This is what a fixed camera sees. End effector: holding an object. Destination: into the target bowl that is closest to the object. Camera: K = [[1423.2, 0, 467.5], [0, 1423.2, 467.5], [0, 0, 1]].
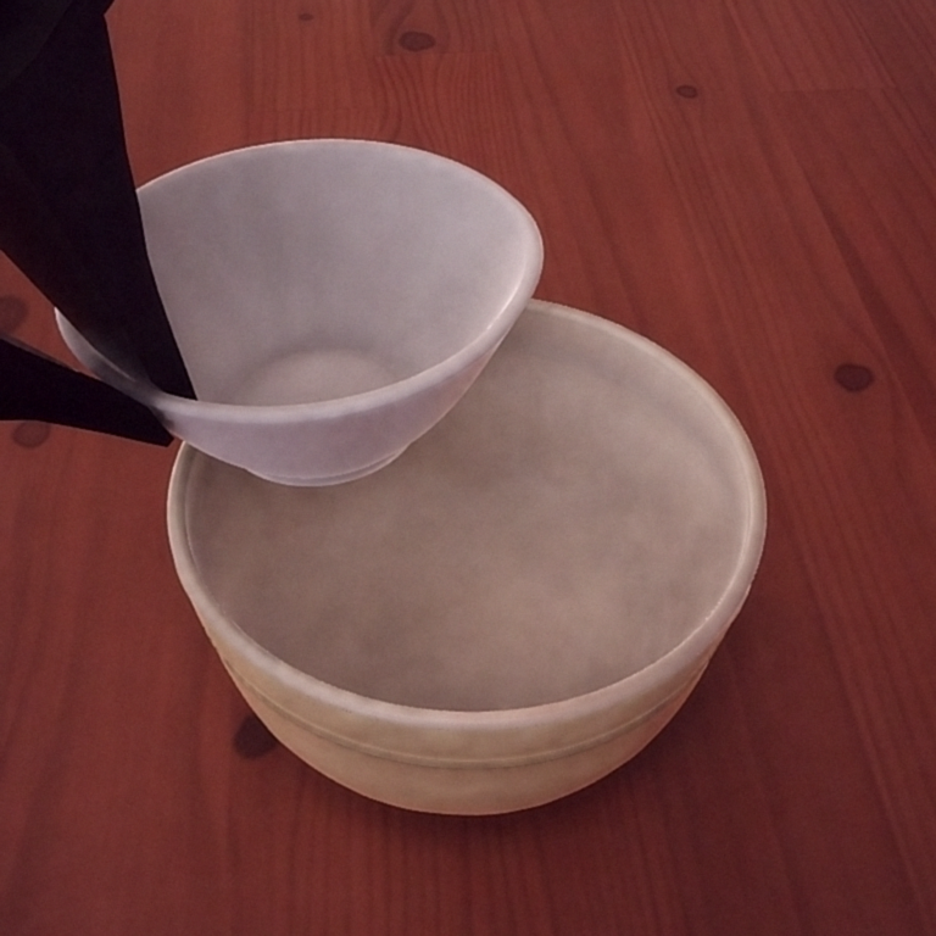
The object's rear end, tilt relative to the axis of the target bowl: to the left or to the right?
Left

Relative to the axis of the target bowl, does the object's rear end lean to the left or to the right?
Left

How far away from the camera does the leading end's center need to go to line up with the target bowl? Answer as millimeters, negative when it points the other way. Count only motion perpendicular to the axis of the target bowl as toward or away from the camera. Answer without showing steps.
-16.4

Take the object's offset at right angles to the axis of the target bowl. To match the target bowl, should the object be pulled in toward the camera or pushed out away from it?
Pulled in

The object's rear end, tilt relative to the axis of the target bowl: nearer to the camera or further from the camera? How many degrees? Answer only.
Further, 3°

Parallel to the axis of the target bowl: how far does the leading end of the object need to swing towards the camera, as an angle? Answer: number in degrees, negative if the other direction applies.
-3
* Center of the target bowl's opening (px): (466, 478)
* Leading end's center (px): (322, 418)
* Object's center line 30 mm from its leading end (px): (304, 296)
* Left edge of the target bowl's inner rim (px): (182, 490)
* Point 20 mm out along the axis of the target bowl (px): (467, 402)
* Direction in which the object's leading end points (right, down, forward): [0.05, 0.74, 0.68]
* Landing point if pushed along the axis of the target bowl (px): (323, 426)
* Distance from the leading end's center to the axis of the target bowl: 32.4 mm
